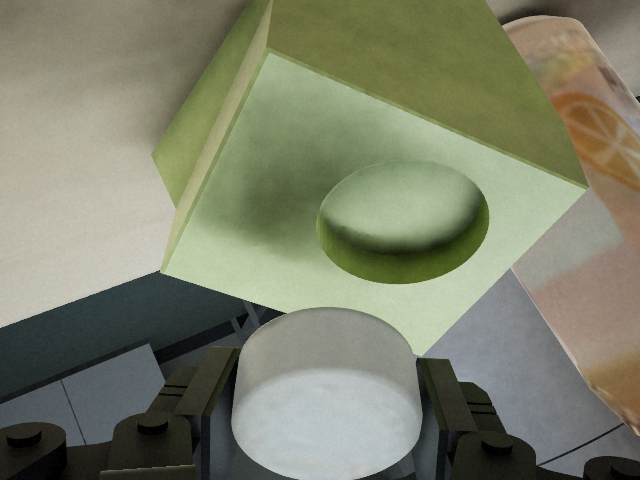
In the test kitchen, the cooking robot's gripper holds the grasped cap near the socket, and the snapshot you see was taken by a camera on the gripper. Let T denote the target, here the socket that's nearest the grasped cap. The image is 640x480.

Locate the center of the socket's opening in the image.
(401, 227)
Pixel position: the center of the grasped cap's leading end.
(326, 367)
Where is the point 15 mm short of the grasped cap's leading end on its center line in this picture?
(326, 424)
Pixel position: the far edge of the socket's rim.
(400, 284)
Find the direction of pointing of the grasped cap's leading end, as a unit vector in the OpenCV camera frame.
[0.00, -0.64, 0.77]
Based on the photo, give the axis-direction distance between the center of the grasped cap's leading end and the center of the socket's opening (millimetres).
29.2 mm
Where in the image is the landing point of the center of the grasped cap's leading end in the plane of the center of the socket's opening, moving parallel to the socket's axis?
(328, 270)
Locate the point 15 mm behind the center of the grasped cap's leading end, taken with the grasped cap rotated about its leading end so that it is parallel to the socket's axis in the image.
(325, 428)
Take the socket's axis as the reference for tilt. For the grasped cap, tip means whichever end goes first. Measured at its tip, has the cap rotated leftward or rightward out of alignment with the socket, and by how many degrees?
Leftward, 1.6°
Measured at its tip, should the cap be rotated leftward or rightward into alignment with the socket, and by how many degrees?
Rightward, 1.6°
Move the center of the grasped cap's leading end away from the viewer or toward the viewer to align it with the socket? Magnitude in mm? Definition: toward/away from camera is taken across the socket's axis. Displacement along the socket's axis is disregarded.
toward, 14.2 mm
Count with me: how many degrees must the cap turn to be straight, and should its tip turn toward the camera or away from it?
5.0 degrees, toward the camera.
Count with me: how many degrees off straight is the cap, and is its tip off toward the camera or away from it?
5.0 degrees, away from the camera.
